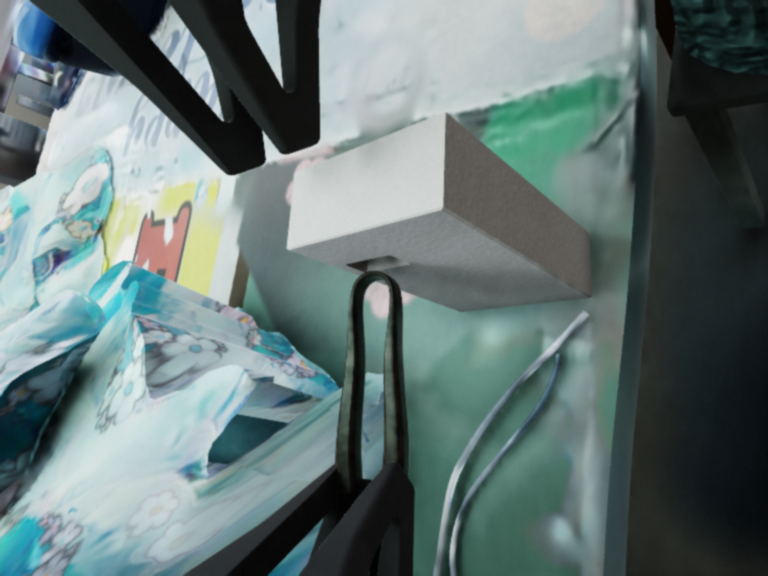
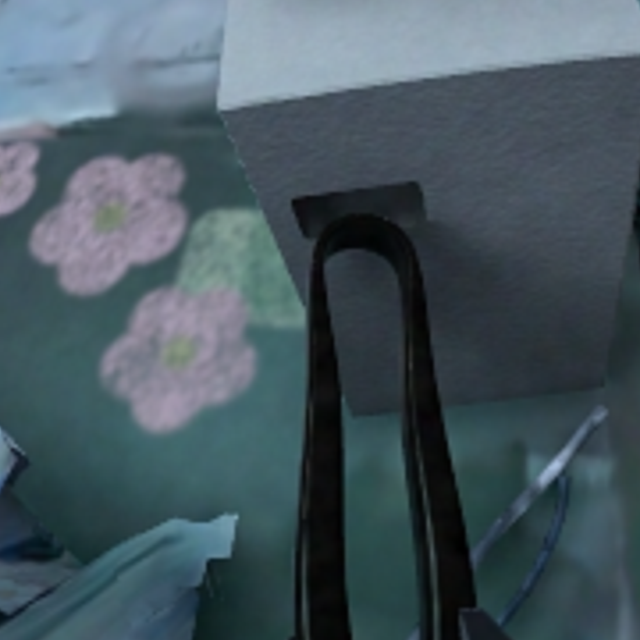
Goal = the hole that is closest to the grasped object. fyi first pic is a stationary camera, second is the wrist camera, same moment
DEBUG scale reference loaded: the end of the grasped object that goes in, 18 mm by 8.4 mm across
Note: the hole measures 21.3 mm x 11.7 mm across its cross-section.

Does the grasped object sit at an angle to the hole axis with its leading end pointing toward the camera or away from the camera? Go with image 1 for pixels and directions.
toward
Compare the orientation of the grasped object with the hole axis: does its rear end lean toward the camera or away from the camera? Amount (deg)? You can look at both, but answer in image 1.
away, 1.7 degrees
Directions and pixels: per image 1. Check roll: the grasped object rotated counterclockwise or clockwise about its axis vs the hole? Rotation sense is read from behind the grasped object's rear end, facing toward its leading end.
clockwise
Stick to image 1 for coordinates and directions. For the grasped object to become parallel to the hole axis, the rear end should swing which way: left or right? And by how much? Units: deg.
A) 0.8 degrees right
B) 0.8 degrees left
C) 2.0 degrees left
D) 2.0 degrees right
C
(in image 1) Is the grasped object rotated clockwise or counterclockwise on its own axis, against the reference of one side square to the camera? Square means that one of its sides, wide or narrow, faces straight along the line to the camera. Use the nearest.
counterclockwise
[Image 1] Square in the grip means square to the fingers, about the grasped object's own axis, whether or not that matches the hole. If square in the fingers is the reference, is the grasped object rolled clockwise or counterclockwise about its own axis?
clockwise
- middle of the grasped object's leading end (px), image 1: (376, 272)
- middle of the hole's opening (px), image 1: (377, 264)
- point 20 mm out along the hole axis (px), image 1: (374, 320)
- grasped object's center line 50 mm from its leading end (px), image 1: (373, 419)
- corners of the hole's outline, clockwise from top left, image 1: (344, 264), (390, 254), (411, 264), (366, 272)
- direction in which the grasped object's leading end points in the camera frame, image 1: [0.02, -0.97, 0.22]
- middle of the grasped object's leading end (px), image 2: (359, 226)
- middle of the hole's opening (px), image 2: (360, 211)
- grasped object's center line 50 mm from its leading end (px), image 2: (380, 532)
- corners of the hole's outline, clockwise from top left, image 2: (288, 198), (420, 180), (428, 224), (304, 240)
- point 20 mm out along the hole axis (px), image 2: (365, 316)
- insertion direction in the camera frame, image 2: [-0.05, -0.85, 0.52]
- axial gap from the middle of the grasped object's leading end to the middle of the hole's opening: 3.0 mm
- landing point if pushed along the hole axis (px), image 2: (359, 212)
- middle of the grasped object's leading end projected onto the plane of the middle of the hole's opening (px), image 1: (377, 264)
